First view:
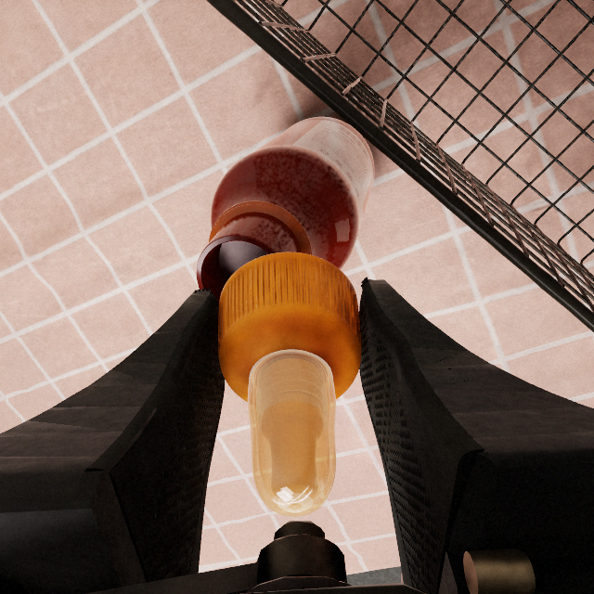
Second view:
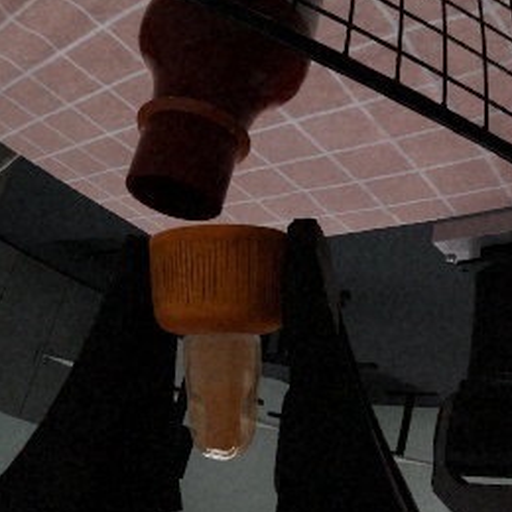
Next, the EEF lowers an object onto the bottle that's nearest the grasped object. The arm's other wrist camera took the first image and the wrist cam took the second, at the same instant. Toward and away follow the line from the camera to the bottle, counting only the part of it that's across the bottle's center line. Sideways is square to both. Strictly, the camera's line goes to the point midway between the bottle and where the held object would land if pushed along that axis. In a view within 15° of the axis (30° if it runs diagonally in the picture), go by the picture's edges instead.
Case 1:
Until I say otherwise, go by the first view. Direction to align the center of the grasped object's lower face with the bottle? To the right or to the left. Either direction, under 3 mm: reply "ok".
left
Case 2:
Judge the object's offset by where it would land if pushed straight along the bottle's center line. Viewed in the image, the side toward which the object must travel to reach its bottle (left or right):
Left
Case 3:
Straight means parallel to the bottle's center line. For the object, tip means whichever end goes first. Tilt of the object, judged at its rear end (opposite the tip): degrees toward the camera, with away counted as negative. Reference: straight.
-5°
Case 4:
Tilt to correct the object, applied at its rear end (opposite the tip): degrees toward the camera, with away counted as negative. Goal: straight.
5°
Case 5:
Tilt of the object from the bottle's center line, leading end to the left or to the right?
left
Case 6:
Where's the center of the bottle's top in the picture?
(241, 280)
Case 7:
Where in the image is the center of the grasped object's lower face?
(288, 308)
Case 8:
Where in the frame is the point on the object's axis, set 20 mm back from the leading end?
(289, 370)
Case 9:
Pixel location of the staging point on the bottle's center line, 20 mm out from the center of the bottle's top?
(214, 318)
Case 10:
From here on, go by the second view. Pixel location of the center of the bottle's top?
(172, 198)
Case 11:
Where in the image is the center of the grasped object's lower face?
(220, 241)
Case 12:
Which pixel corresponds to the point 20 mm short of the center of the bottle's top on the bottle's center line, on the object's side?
(147, 274)
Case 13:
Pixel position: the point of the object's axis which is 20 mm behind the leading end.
(220, 328)
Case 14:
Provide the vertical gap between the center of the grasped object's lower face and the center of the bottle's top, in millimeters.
8.3
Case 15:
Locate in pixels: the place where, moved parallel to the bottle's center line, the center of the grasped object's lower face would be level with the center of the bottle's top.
(229, 209)
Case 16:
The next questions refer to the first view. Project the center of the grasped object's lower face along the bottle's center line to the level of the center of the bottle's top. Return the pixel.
(295, 293)
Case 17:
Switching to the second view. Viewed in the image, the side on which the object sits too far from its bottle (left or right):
Right
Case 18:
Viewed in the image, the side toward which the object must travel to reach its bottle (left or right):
Left
